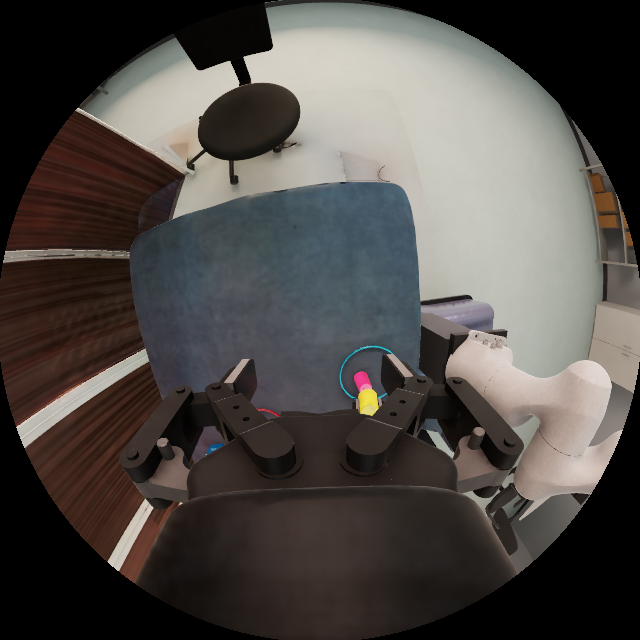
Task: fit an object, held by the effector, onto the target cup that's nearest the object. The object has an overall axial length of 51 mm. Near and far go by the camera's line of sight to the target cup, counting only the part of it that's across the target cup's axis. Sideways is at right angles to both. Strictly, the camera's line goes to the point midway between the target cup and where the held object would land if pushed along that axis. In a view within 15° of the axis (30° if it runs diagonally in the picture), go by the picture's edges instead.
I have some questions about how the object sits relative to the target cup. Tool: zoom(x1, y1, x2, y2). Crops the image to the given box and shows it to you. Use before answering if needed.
zoom(310, 350, 410, 450)
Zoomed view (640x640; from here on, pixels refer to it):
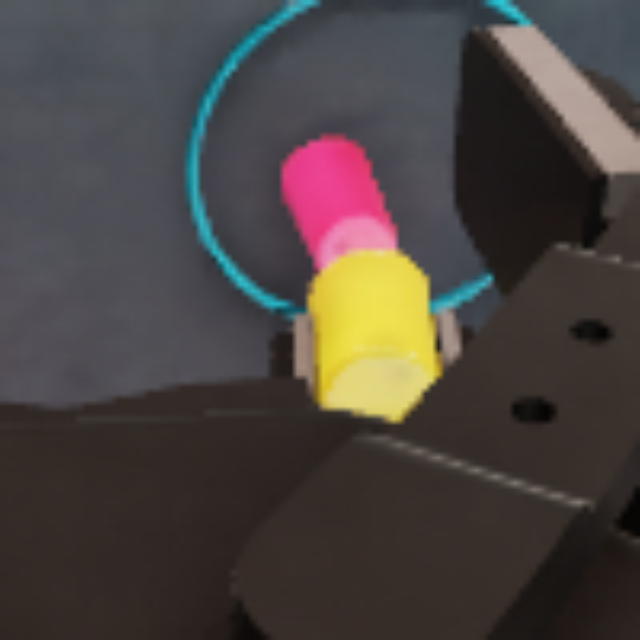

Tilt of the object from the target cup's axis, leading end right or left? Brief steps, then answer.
Leading end at [369, 300]
50 mm back along its center line: [379, 393]
If it were straight, that would be at [405, 392]
The difference has a component of 24.9 px left
At about 3.6 px/mm, that's 24.9 / 3.6 = 6.9 mm
Its tail end leans asin(6.9 / 50) = 8° that way, so its leading end points right
Answer: Right

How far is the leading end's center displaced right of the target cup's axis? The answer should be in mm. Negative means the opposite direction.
-1.9
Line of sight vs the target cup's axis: 33°
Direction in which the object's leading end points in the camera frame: [0.13, -0.22, 0.97]
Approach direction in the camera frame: [-0.02, -0.21, 0.98]

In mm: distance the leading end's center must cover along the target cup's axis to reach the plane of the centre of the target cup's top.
Unclear at this size: probably 22 to 71 mm. A closer look would help.
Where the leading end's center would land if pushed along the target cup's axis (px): [348, 247]
